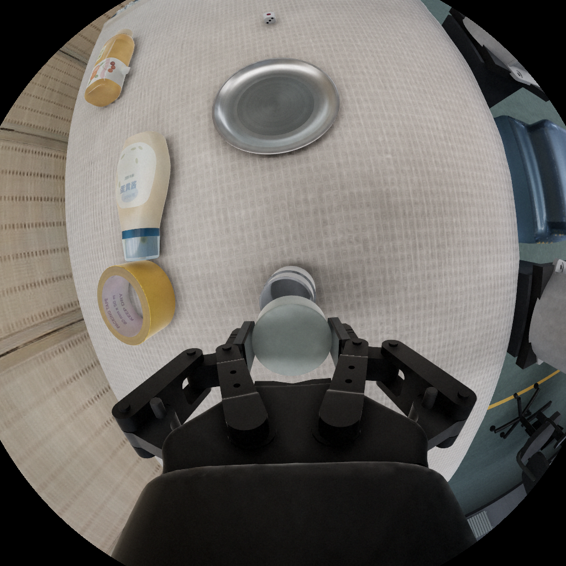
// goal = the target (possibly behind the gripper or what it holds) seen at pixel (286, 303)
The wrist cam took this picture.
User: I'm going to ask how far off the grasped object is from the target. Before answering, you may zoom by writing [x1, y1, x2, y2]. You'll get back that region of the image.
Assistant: [220, 250, 350, 380]
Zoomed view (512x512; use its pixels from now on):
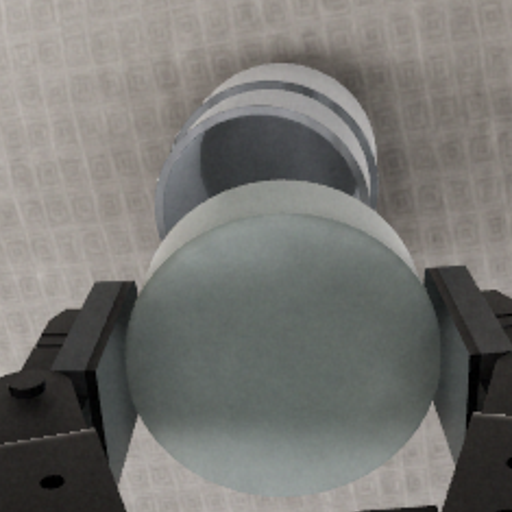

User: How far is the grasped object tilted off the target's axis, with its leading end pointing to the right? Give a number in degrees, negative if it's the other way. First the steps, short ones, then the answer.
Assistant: Leading end at (282, 315)
20 mm back along its center line: (283, 363)
If it were straight, that would be at (271, 364)
The difference has a component of 11.0 px to the right
At about 6.16 px/mm, that's 11.0 / 6.16 = 1.8 mm
Its tail end leans asin(1.8 / 20) = 5° that way, so its leading end points to the left
Answer: -5

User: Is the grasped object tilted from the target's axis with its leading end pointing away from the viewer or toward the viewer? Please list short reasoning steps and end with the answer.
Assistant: Leading end at (282, 315)
20 mm back along its center line: (283, 363)
If it were straight, that would be at (271, 364)
The difference has a component of 4.0 px toward the viewer
At about 5.44 px/mm, that's 4.0 / 5.44 = 0.7 mm
Its tail end leans asin(0.7 / 20) = 2° that way, so its leading end points away from the viewer
Answer: away

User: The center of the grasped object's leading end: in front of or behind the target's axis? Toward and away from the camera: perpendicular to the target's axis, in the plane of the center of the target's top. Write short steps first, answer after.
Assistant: Leading end at (282, 315), target at (261, 213)
Gap along the axis ≈ 23.8 mm
Pushed straight on, it lands at (291, 269)
Its miss has a component of 46.4 px away from the viewer
Scale that way ≈ 4.55 px/mm
Offset = 46.4 / 4.55 = 10.2 mm
Answer: behind

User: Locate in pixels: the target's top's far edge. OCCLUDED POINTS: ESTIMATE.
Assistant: (234, 310)

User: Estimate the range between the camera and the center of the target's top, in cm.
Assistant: 18.1 cm

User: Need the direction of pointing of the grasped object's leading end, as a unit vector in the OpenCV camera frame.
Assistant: [0.03, -0.19, 0.98]

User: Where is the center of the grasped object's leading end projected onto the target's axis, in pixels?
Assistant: (247, 251)
